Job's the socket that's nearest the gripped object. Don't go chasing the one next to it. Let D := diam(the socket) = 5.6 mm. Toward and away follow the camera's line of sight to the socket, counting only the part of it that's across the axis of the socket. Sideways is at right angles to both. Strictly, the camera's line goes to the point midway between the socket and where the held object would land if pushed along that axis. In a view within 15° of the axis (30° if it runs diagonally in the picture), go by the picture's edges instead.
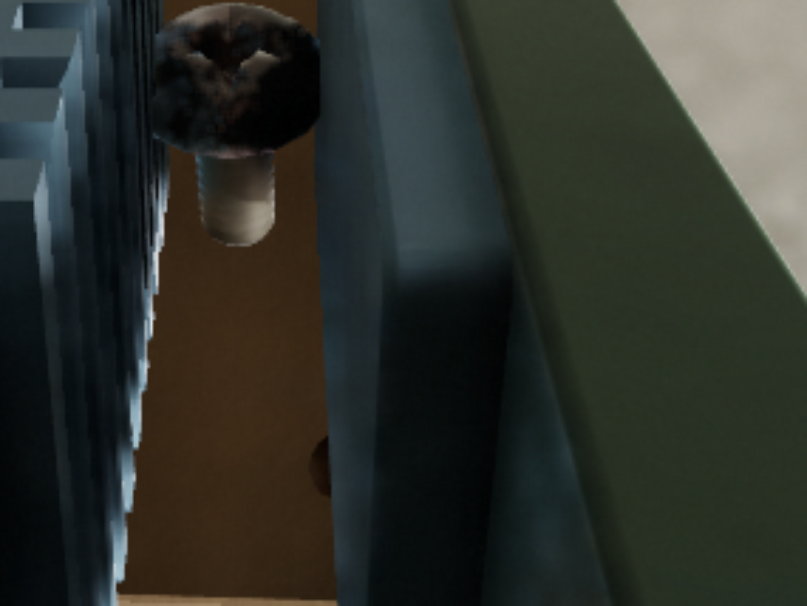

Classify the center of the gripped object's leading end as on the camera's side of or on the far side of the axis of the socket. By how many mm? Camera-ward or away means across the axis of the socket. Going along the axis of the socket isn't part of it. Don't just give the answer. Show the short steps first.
Leading end at (238, 221), socket at (349, 462)
Gap along the axis ≈ 24.0 mm
Pushed straight in, it lands at (345, 442)
Its miss has a component of 19.4 px away from the camera
Scale that way ≈ 12.36 px/mm
Offset = 19.4 / 12.36 = 1.6 mm
Answer: Far side, 1.6 mm

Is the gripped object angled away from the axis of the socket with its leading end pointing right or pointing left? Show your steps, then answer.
Leading end at (238, 221)
10 mm back along its center line: (231, 94)
If it were straight, that would be at (179, 100)
The difference has a component of 49.5 px right
At about 19.4 px/mm, that's 49.5 / 19.4 = 2.6 mm
Its rear end leans asin(2.6 / 10) = 15° that way, so its leading end points left
Answer: Left
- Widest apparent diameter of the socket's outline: 85 px
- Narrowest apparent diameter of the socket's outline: 70 px
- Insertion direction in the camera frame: [0.29, 0.63, 0.72]
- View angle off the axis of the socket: 34°
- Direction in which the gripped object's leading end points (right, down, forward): [0.02, 0.66, 0.75]
